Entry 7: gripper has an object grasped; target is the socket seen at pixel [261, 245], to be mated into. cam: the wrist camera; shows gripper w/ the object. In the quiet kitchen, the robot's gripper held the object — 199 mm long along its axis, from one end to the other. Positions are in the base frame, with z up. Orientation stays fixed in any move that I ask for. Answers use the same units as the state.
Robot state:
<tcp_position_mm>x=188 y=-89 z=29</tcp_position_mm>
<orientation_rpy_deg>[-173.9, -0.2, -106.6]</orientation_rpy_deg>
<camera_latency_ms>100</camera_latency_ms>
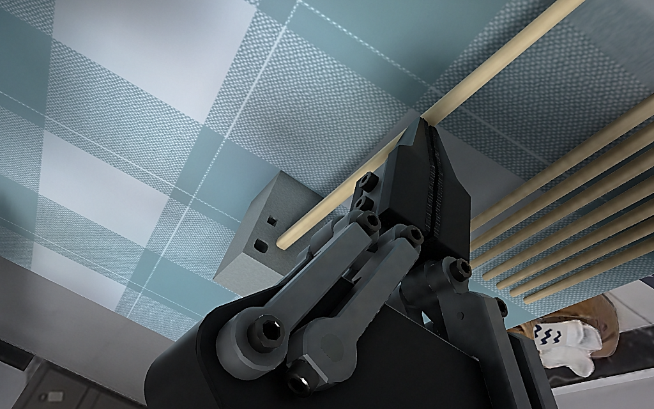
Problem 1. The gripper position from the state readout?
x=188 y=-89 z=29
